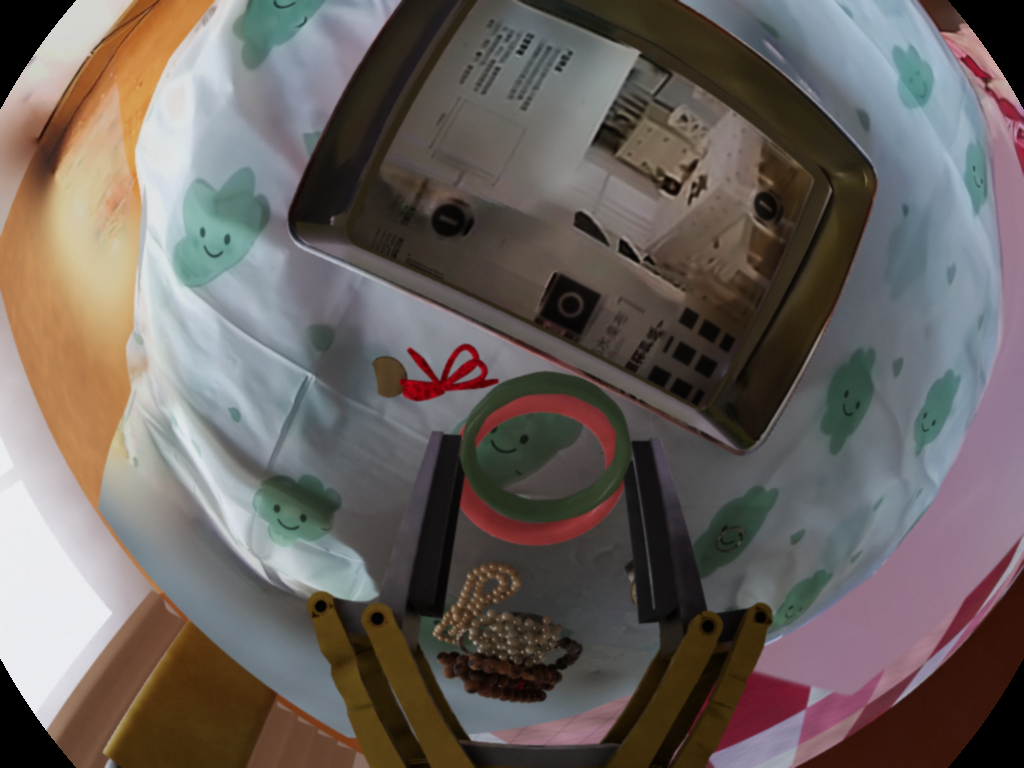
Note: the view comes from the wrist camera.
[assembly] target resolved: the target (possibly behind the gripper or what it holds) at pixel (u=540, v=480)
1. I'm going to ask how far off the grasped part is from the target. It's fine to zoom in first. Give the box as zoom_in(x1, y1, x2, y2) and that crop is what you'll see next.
zoom_in(320, 160, 740, 580)
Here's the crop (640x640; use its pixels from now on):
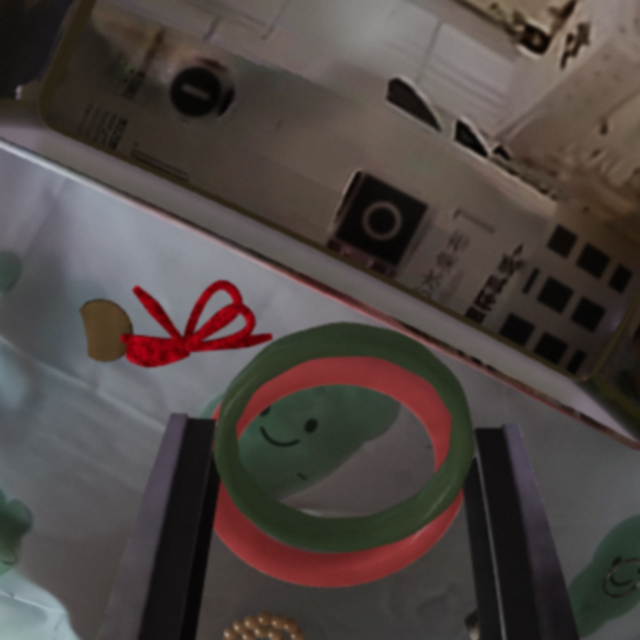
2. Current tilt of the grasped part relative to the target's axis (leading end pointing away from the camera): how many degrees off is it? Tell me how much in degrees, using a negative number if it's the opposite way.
-6.6
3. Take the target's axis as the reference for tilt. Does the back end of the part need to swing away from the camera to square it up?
No
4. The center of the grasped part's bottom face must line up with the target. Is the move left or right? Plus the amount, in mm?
4.6 mm left
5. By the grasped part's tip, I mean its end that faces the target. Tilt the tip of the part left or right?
Left
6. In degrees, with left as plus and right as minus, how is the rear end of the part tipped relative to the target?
+3.3°
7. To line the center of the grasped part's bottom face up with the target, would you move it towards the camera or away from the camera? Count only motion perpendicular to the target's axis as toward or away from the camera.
Away
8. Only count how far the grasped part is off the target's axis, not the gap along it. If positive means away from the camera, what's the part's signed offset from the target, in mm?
-21.6 mm
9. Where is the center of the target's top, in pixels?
(335, 488)
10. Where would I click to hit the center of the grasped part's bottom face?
(343, 434)
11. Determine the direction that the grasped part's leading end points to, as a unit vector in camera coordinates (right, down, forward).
[0.04, -0.42, 0.91]
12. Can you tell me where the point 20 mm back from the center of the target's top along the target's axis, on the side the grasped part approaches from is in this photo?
(339, 525)
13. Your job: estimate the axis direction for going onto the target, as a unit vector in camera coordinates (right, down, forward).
[0.00, -0.31, 0.95]
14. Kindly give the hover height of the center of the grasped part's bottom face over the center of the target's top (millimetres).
7.4
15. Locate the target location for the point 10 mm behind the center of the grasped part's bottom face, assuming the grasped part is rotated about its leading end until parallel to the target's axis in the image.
(346, 451)
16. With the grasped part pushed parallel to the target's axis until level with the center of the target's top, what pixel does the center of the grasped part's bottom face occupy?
(341, 422)
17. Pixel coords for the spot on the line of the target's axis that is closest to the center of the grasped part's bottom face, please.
(336, 501)
